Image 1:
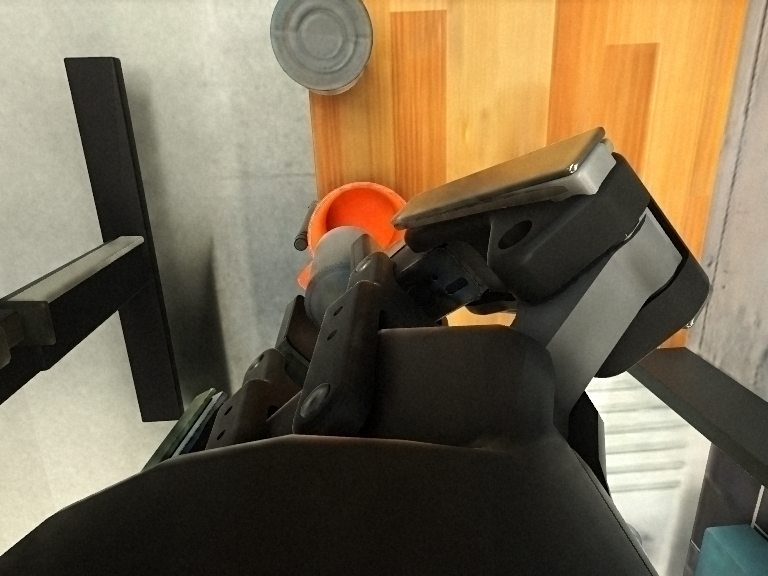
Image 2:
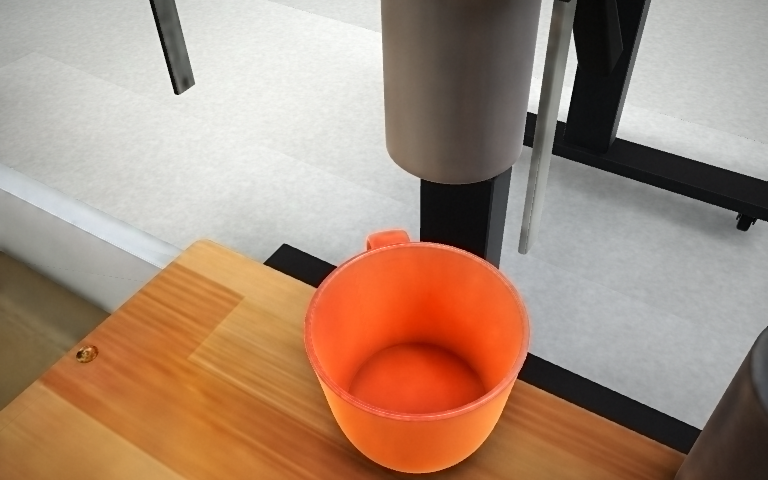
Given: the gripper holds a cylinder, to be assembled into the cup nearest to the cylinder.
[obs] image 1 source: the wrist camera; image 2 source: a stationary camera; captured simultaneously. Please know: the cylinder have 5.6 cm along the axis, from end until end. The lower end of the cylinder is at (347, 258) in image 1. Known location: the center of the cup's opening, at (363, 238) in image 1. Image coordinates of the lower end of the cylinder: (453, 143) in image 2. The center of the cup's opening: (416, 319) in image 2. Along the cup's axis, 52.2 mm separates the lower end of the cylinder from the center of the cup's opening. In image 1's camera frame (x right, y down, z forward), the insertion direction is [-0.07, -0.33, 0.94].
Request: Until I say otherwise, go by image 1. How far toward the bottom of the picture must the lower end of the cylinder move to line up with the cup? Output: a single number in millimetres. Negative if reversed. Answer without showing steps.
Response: 4
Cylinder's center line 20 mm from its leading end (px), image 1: (347, 272)
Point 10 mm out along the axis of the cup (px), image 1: (363, 242)
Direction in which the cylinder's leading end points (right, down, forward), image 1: [-0.06, -0.34, 0.94]
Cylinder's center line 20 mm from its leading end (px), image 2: (457, 55)
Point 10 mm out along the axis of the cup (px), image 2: (416, 294)
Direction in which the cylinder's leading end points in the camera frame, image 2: [0.04, 0.72, 0.69]
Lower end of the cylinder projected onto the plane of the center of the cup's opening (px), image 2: (445, 304)
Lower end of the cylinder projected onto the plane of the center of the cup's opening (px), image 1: (347, 230)
